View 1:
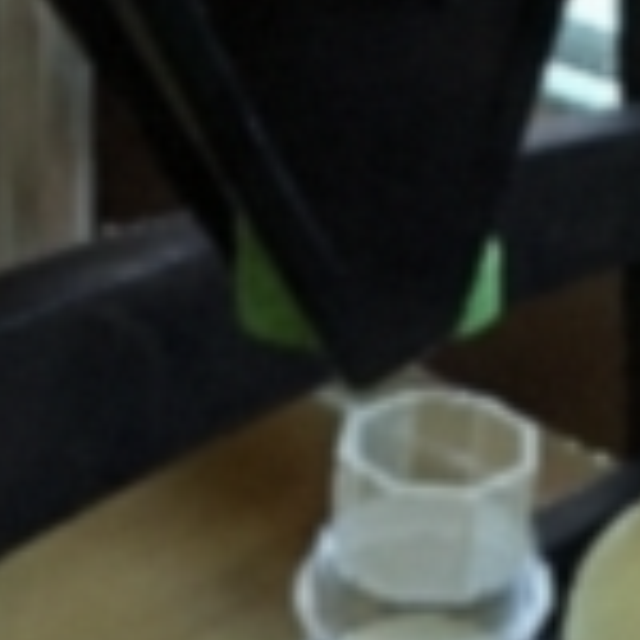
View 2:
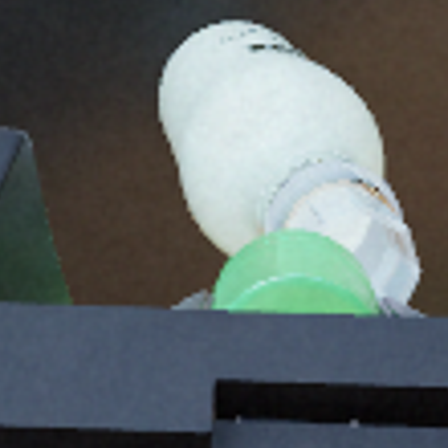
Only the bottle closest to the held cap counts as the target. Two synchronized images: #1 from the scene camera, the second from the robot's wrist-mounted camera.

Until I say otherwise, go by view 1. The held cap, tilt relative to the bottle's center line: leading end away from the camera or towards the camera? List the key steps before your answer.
If it were straight, the held cap would be seen about 63° from end-on
It's seen about 72° from end-on
Its back end leans 72 - 63 = 9° away from the camera, so its leading end points towards the camera
Answer: Towards
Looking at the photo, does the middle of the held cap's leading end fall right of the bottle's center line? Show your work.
Leading end at (372, 310), bottle at (441, 440)
Gap along the axis ≈ 8.7 mm
Pushed straight on, it lands at (367, 383)
Its miss has a component of 79.0 px left
Scale that way ≈ 9.98 px/mm
Offset = 79.0 / 9.98 = 7.9 mm
Answer: No
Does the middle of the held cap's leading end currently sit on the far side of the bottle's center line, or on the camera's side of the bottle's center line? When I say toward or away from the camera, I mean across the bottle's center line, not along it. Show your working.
View 1: leading end at (372, 310), bottle at (441, 440)
View 2: leading end at (294, 311), bottle at (361, 269)
Let g be the gap along the axis, d the offset away from view 1's camera, and s the offset to the right in view 1
s ≈ -7.9 mm
In view 1 it looks 13.0 mm out along the axis: 0.85 g + 0.53 d + 0.02 s = 13.0
In view 2 it looks -1.7 mm out along the axis: 0.42 g - 0.8 d - 0.42 s = -1.7
Solving: g = 8.7 mm, d = 10.8 mm
Answer: Far side
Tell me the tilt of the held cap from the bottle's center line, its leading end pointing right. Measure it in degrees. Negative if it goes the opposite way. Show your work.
Leading end at (372, 310)
10 mm back along its center line: (369, 218)
If it were straight, that would be at (379, 223)
The difference has a component of 10.2 px left
At about 10.27 px/mm, that's 10.2 / 10.27 = 1.0 mm
Its back end leans asin(1.0 / 10) = 6° that way, so its leading end points right
Answer: 6
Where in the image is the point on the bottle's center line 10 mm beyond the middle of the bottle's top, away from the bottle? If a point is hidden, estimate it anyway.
(450, 354)
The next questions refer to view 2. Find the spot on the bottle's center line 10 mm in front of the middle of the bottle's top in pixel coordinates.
(378, 293)
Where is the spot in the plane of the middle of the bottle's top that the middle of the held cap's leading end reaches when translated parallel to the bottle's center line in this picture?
(283, 290)
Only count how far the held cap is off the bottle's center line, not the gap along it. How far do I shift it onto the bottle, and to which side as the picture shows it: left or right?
13.2 mm to the right
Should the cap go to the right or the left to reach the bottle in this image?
The right
